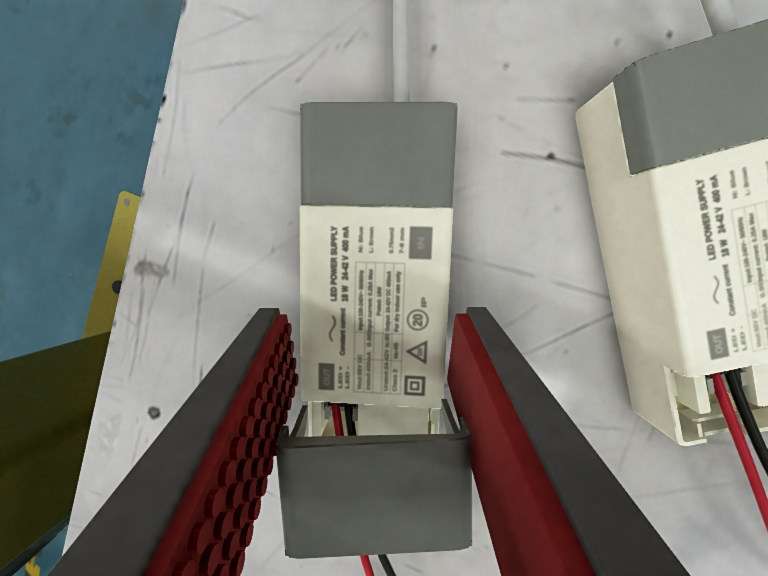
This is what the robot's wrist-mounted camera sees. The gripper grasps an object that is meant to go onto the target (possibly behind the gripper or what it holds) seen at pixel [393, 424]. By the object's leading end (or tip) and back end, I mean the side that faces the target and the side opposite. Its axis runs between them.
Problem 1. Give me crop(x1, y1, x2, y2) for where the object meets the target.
crop(270, 330, 480, 540)
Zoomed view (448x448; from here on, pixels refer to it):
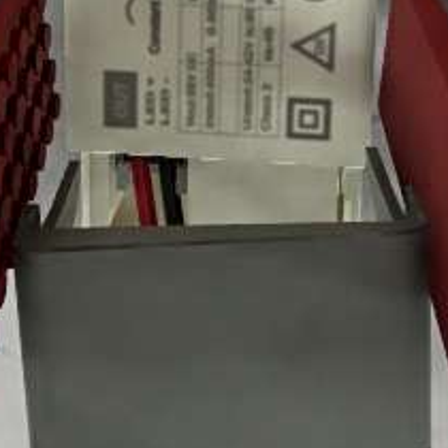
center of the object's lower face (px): (227, 241)
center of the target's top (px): (262, 201)
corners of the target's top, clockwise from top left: (187, 151), (340, 158), (337, 250), (187, 242)
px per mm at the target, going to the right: 7.6
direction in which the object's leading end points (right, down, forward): [-0.02, -0.13, 0.99]
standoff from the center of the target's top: 10.1 mm
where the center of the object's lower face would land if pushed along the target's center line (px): (234, 195)
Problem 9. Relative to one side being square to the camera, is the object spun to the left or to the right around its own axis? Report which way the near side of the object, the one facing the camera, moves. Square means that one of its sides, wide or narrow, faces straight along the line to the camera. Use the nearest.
left
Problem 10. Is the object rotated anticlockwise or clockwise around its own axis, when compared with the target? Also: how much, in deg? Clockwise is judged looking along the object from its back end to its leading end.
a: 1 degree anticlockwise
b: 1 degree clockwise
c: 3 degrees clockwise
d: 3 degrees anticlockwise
d
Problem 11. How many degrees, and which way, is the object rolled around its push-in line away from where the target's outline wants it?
3° counterclockwise.
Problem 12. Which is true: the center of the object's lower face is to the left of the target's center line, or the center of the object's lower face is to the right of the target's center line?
left
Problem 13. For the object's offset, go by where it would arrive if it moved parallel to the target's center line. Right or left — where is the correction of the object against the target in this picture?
Right
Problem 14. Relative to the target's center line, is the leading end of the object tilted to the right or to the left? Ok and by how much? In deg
5 degrees left
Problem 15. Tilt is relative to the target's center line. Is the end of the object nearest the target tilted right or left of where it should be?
left
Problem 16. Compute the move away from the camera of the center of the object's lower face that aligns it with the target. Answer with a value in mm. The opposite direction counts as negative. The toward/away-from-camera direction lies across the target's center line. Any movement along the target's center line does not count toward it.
0.2
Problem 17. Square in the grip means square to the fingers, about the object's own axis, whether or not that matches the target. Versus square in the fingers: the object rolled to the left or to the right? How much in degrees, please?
2 degrees left
